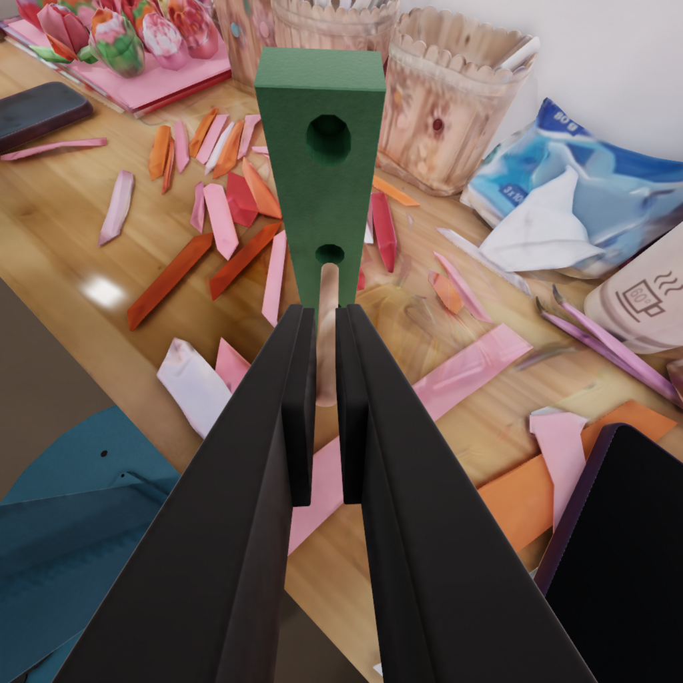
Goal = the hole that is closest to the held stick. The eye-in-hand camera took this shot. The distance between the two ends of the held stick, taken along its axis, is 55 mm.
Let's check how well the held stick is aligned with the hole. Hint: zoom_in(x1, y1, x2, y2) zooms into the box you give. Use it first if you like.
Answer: zoom_in(240, 190, 400, 350)
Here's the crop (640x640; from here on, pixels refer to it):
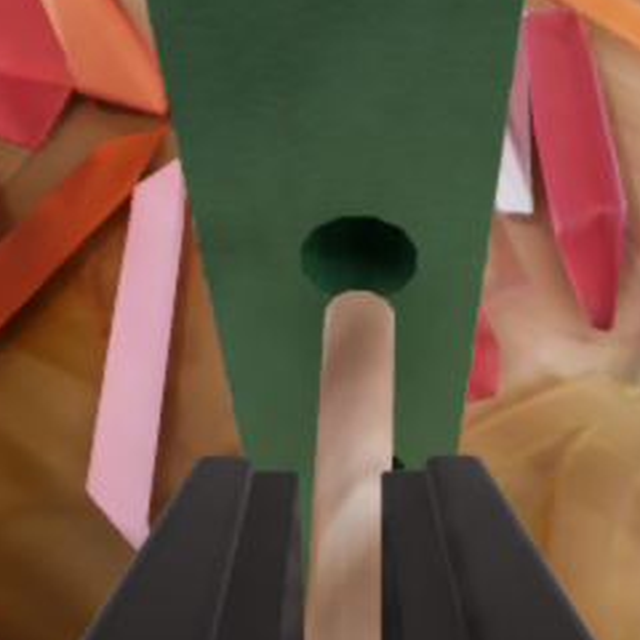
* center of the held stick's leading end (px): (360, 313)
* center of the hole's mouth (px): (358, 260)

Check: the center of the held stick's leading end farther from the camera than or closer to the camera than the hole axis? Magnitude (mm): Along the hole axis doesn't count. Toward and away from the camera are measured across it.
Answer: 5.5 mm closer

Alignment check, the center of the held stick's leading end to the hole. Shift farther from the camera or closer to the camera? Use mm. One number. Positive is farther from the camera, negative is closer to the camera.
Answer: 5.5
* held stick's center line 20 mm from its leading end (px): (354, 469)

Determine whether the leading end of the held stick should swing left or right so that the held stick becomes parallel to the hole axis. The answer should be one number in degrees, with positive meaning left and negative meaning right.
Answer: 1
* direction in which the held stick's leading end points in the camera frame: [0.00, -0.85, 0.53]
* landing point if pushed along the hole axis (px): (360, 223)

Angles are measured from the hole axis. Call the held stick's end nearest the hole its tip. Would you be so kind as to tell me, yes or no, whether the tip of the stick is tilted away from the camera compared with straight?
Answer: Yes

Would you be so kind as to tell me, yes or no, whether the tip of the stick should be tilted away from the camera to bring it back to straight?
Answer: No
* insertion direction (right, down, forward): [-0.01, -0.92, 0.40]
